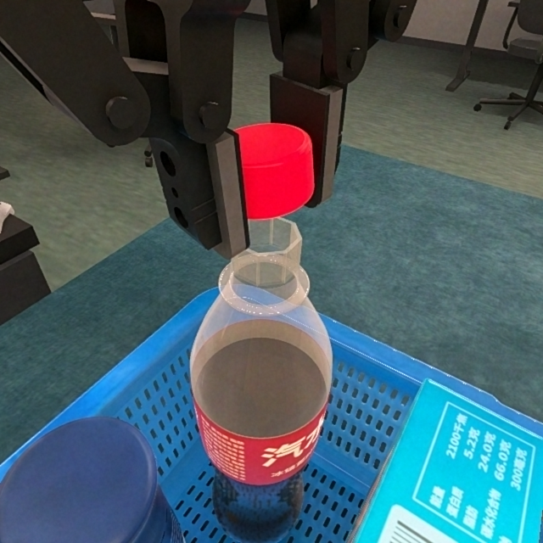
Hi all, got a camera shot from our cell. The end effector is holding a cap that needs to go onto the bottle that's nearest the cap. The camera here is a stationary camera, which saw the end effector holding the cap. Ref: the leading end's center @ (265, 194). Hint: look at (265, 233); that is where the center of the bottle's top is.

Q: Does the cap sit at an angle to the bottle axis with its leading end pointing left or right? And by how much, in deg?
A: 9° right
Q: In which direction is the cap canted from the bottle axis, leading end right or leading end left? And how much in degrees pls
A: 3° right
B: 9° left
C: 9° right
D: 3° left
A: C
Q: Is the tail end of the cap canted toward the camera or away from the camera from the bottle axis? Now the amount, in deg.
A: 0°
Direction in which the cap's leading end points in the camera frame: [0.12, 0.75, 0.65]
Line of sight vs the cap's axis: 60°
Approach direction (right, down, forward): [-0.03, 0.76, 0.65]
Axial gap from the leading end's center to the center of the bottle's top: 14 mm
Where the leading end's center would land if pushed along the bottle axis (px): (264, 233)
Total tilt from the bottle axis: 9°
